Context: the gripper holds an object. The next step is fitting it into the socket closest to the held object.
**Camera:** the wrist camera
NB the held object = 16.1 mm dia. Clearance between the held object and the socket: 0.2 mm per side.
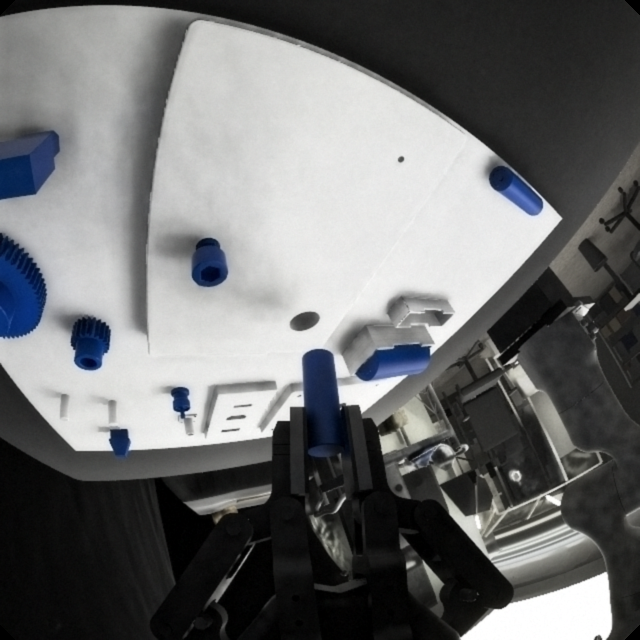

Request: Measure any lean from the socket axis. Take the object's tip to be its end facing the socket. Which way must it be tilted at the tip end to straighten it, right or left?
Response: left
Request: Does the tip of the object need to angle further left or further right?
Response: Further left
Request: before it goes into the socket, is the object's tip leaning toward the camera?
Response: no
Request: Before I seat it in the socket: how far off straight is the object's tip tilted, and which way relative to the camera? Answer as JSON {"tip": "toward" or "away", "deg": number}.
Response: {"tip": "away", "deg": 12}
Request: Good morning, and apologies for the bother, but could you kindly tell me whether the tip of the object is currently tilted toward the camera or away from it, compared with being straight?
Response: Away
